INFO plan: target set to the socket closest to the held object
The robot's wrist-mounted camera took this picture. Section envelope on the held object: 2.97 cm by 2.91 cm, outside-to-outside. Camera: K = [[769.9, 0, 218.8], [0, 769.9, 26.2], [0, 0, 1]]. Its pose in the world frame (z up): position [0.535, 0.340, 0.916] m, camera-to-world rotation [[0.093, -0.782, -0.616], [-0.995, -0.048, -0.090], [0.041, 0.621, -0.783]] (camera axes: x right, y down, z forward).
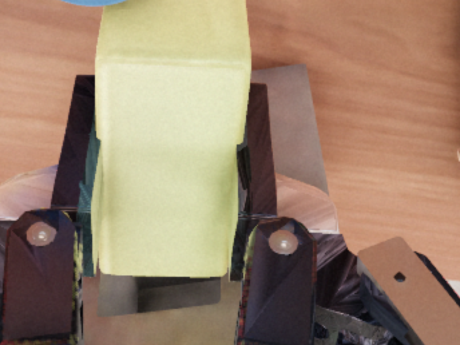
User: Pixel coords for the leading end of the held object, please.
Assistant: [165, 228]
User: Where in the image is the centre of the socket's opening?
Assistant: [160, 255]
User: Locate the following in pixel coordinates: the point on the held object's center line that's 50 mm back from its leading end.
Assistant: [173, 60]
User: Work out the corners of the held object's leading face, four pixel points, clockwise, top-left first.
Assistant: [110, 182], [223, 185], [228, 280], [98, 277]
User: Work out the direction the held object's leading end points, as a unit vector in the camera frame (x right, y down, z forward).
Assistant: [-0.07, 0.83, 0.55]
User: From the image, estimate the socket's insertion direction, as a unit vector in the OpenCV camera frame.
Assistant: [0.16, 0.77, 0.62]
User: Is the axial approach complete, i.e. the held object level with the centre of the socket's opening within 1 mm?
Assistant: No
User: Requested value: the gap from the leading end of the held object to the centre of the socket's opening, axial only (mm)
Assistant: 9.7 mm
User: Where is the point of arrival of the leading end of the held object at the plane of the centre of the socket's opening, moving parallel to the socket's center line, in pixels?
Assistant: [173, 252]
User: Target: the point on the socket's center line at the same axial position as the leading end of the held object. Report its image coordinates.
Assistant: [151, 231]
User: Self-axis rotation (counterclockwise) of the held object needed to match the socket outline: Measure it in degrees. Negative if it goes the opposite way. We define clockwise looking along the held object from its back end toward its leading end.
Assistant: 0
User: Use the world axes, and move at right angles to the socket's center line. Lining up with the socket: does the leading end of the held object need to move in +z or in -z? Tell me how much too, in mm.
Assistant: +z, 0.3 mm
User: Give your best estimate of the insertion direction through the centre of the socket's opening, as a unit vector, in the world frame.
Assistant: [-0.97, -0.25, 0.00]
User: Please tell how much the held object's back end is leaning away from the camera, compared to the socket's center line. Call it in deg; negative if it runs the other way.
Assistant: 1
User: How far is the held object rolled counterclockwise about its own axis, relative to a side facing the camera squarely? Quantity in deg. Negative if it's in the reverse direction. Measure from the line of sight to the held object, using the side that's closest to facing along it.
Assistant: 0
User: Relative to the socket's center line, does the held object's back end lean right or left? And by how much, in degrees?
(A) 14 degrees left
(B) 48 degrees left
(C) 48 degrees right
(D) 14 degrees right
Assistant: D
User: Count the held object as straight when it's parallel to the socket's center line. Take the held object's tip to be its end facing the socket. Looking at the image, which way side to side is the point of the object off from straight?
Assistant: Left
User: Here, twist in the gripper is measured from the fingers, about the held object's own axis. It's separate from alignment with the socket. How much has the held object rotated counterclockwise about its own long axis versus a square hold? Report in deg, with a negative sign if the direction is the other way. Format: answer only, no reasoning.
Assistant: 1
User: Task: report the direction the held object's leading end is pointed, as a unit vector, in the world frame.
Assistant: [-1.00, -0.02, 0.08]
